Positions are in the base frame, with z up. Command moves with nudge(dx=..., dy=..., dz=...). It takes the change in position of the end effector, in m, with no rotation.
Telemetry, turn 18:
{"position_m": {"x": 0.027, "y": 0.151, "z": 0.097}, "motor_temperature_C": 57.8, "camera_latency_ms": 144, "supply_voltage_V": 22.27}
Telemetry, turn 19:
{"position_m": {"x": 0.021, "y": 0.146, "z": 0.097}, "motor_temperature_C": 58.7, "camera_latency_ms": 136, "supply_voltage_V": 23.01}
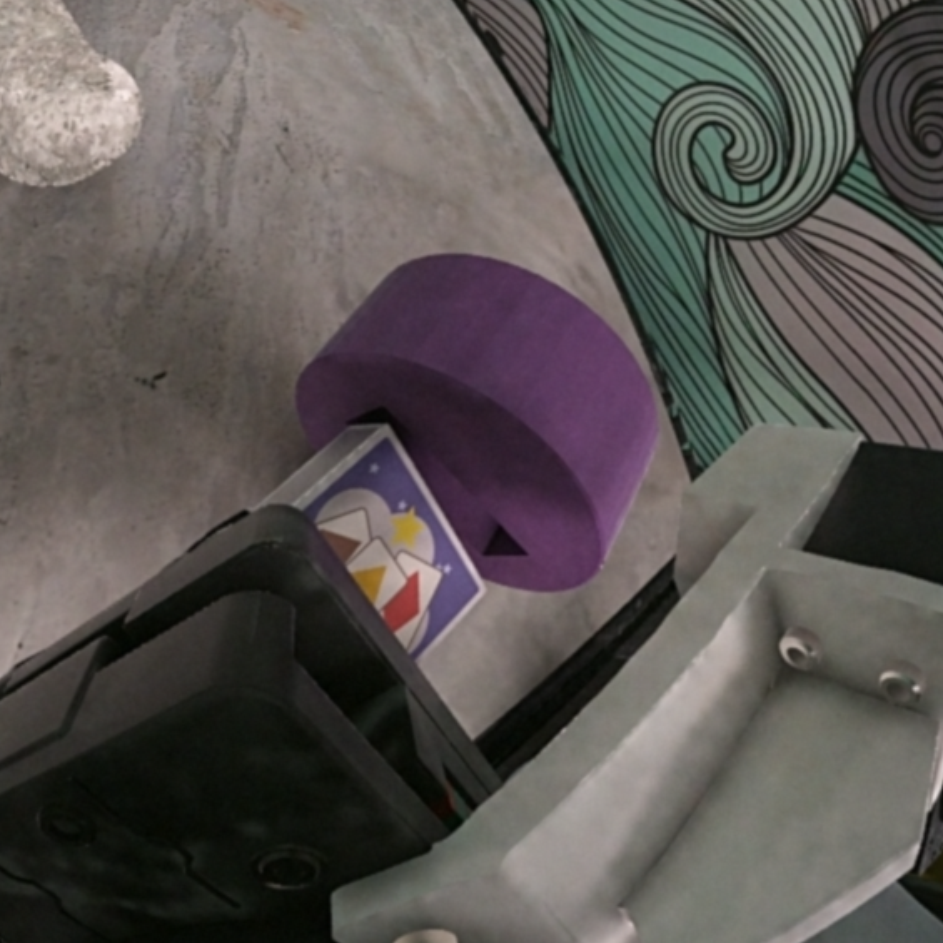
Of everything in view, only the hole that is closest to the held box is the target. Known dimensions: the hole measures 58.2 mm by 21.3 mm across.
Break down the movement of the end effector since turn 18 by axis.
{"x": -0.006, "y": -0.005, "z": 0.000}
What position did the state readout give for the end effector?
{"x": 0.021, "y": 0.146, "z": 0.097}
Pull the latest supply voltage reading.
23.01 V
